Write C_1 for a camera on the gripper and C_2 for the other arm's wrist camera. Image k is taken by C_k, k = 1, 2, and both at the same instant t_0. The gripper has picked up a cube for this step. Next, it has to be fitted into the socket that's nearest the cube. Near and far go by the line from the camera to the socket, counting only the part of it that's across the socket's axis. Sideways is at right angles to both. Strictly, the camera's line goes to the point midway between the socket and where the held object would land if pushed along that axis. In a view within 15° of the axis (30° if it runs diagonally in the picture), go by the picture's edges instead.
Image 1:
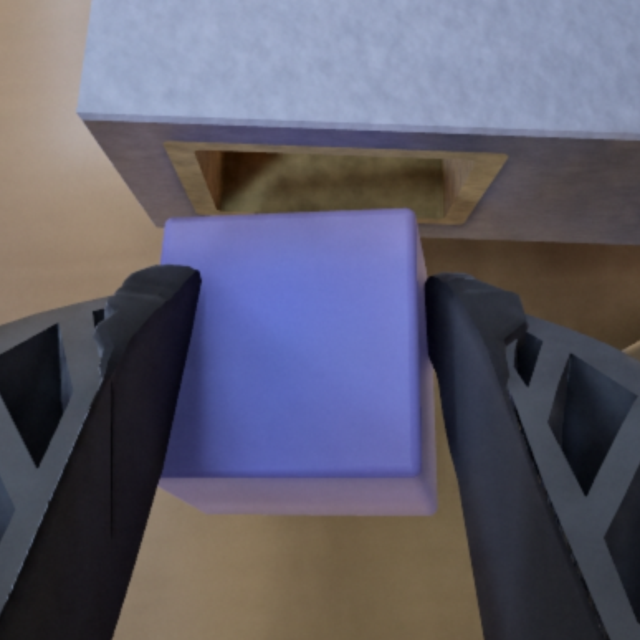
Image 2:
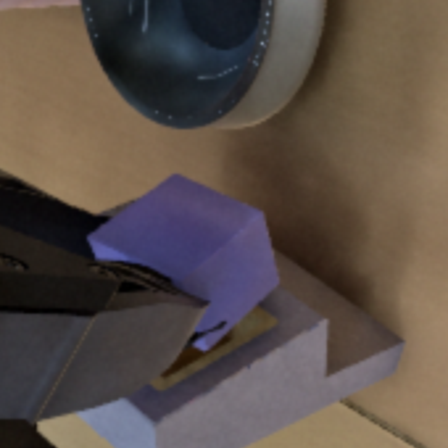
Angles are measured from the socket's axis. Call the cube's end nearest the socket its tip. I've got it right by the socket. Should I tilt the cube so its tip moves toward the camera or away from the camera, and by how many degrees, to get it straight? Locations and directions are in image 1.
Tip toward the camera, 10.6°
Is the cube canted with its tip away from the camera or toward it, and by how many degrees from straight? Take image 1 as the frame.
Tip away from the camera, 10.6°
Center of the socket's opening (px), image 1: (332, 188)
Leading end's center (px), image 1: (307, 254)
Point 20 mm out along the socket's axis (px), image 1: (327, 354)
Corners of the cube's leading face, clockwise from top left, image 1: (163, 214), (415, 204), (430, 288), (221, 294)
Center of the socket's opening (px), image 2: (178, 319)
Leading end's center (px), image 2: (202, 295)
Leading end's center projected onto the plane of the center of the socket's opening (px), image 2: (203, 315)
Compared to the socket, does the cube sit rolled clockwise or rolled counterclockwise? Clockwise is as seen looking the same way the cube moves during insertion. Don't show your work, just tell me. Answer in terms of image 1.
Counterclockwise
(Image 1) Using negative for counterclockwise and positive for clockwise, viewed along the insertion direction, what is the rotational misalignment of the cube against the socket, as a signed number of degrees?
-9.9°
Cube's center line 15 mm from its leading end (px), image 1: (303, 373)
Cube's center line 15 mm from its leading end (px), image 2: (189, 259)
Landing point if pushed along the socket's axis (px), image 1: (309, 198)
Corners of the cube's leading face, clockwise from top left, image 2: (117, 310), (198, 243), (281, 282), (206, 354)
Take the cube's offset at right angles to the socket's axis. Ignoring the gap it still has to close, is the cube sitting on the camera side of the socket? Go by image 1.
No
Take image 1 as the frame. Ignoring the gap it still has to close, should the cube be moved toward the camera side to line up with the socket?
Yes
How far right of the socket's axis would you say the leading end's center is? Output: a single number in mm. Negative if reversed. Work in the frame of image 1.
-2.9
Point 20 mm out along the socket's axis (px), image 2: (173, 264)
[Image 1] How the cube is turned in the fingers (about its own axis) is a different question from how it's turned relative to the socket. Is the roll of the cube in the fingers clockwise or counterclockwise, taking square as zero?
Counterclockwise
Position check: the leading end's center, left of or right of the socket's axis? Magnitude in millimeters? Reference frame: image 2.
6.1 mm right
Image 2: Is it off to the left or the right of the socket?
right
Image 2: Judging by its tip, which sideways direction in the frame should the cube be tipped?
Left
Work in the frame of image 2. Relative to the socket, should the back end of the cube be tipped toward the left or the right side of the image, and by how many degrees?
Toward the right side, 9.1 degrees
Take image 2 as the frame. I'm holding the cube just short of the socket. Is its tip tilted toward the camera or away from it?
Away from the camera.
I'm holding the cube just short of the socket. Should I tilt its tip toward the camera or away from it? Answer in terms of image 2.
Toward the camera.
